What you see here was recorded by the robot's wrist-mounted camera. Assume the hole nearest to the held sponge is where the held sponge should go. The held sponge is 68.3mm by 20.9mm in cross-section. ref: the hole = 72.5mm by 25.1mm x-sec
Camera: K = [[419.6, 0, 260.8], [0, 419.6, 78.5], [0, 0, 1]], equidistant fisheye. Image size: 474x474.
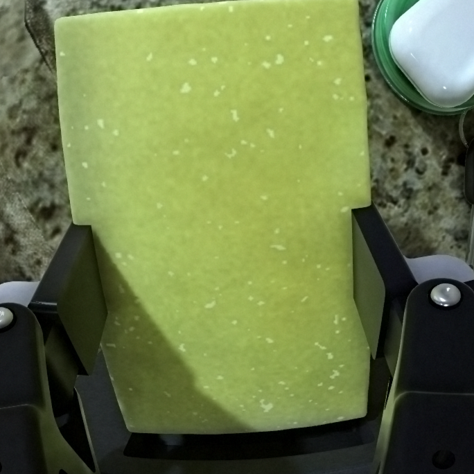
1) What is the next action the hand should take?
Tilt the held sponge's rear end 11° further from the camera, pivoting on its leading end. Then guide it straight in.
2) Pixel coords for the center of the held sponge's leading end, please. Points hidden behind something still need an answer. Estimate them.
[246, 412]
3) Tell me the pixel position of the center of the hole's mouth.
[247, 435]
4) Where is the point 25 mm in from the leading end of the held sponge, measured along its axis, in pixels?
[237, 350]
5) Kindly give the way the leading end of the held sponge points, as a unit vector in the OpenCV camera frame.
[0.08, 1.00, 0.00]
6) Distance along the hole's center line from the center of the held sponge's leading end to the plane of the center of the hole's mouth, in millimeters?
9.3 mm
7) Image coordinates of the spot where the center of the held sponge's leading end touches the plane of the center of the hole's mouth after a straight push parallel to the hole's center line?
[249, 434]
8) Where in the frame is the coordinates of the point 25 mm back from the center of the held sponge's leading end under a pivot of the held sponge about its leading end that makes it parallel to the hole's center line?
[237, 342]
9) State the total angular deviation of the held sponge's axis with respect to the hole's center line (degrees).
11
